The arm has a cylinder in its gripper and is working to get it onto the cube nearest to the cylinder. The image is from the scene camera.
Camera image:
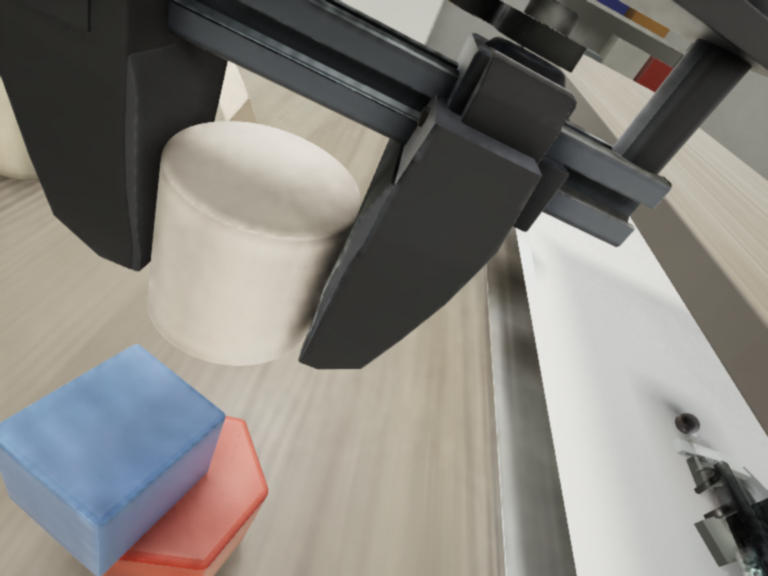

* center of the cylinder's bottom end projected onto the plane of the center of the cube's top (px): [213, 385]
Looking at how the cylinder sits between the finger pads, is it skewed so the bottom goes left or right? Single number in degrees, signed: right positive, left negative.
0.4
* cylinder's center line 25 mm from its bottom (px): [264, 195]
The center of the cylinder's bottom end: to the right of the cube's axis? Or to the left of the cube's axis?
right
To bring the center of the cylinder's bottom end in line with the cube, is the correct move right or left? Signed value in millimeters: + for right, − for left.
-17.1
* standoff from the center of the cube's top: 28.5 mm
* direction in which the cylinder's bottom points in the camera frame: [-0.39, 0.68, 0.62]
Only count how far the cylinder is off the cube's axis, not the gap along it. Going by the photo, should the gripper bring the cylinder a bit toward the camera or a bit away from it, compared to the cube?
A bit toward the camera, 9.4 mm.
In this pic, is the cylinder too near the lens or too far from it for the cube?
Too far
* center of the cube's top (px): [119, 420]
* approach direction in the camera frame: [-0.38, 0.69, 0.61]
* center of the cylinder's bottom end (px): [235, 301]
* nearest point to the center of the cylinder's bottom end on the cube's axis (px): [122, 330]
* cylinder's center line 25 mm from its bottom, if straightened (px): [264, 193]
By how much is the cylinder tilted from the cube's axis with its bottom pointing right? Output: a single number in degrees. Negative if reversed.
0.1
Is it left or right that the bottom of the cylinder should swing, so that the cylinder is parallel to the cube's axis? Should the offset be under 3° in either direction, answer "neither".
neither
